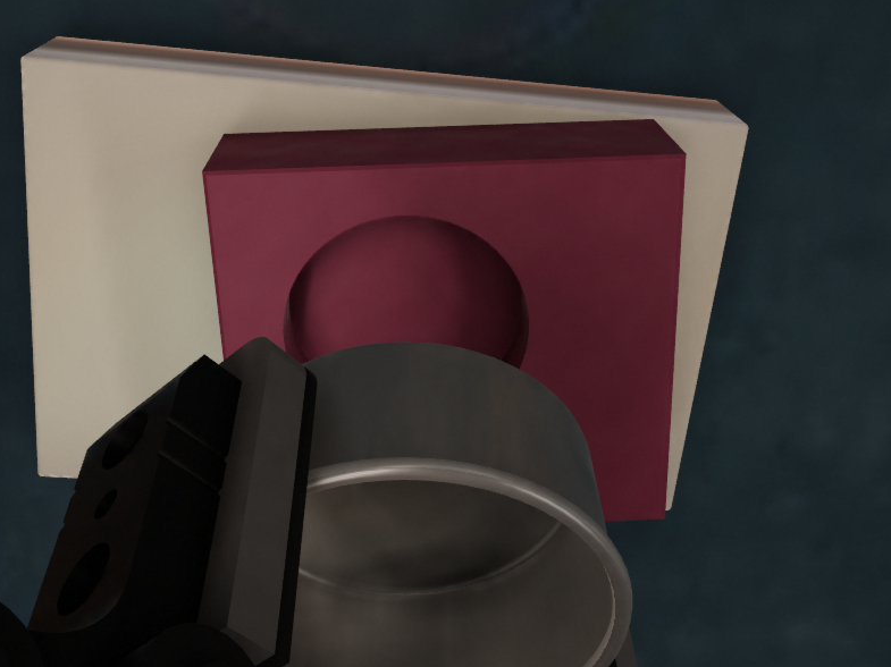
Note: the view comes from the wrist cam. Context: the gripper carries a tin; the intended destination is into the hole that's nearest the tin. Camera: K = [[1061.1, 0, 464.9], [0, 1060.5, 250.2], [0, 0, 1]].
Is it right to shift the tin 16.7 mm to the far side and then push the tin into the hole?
Not yet. Tilt the tin's rear end 15 degrees to the near side, pivoting on its leading end. Then make that move, and guide it straight in.
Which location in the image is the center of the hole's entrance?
(407, 331)
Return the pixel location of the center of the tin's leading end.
(406, 477)
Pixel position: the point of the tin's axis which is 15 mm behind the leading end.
(404, 575)
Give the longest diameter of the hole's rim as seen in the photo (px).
246
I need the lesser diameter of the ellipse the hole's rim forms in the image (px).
221
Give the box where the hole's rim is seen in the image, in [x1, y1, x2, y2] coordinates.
[284, 215, 528, 437]
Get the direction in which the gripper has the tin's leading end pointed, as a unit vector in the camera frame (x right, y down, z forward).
[-0.03, -0.58, 0.81]
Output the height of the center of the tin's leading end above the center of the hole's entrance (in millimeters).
78.3
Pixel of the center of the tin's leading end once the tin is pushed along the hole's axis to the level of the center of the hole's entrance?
(402, 254)
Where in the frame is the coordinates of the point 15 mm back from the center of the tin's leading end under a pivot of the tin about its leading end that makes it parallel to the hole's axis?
(407, 550)
